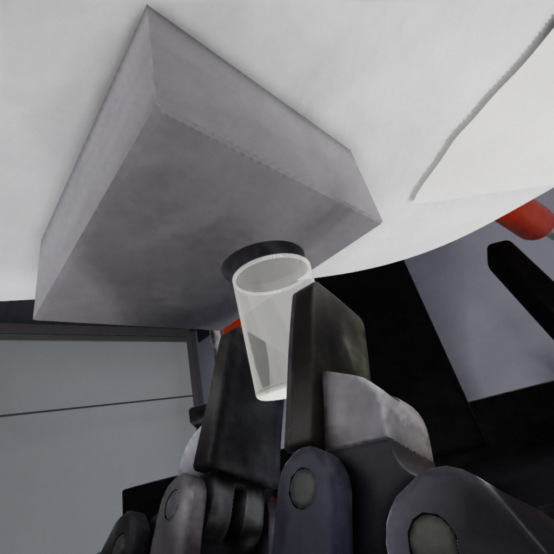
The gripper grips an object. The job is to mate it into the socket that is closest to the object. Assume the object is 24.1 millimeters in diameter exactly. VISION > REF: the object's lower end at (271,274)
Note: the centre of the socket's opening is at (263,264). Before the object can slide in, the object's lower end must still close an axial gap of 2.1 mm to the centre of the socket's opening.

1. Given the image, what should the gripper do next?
Move the object 2 mm left and 3 mm towards the camera. Then guide it straight in.

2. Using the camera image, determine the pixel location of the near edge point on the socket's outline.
(257,242)

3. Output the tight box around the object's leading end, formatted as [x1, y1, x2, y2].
[232, 252, 310, 293]

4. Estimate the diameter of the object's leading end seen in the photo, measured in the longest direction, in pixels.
80 px

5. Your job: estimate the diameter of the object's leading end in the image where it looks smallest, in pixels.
37 px

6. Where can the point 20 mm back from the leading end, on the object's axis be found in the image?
(286,337)

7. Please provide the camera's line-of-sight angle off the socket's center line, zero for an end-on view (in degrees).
62°

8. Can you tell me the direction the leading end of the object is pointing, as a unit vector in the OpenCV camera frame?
[-0.21, -0.87, 0.45]

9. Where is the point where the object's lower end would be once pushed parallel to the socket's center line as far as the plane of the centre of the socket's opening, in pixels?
(270,268)

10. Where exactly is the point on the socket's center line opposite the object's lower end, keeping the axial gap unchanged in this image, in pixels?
(264,271)

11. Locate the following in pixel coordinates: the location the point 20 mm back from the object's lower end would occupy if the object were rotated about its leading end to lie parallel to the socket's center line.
(287,337)
